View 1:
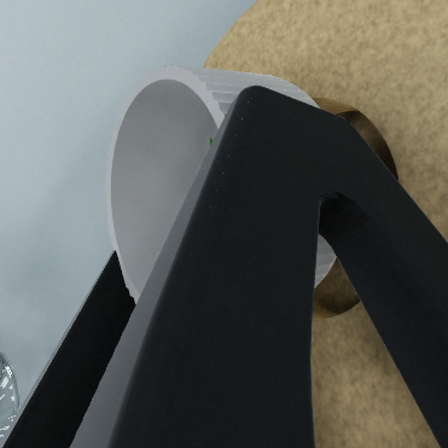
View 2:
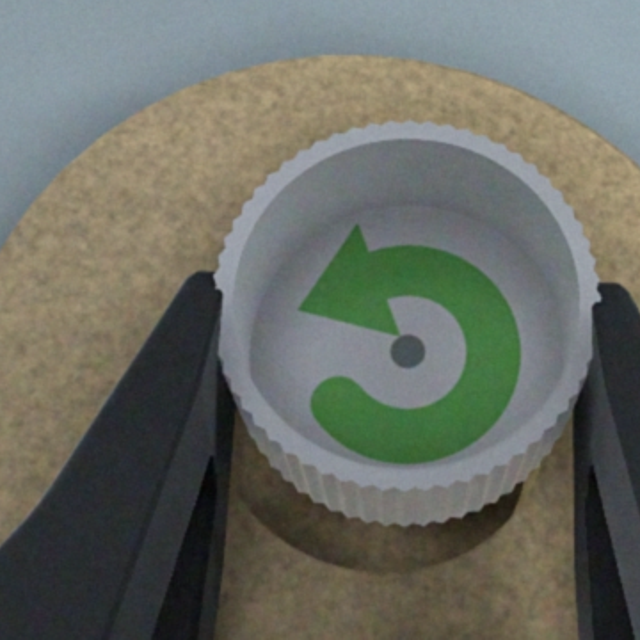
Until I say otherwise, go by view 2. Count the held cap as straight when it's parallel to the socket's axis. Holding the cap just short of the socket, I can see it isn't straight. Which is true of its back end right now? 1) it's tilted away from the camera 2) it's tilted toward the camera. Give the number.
2
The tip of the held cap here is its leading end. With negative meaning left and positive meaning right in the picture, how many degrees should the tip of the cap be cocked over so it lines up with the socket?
-6°
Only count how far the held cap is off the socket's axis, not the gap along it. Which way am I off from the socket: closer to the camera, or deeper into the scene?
Deeper into the scene.
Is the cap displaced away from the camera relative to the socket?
Yes
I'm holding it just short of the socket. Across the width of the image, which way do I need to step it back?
To the left.
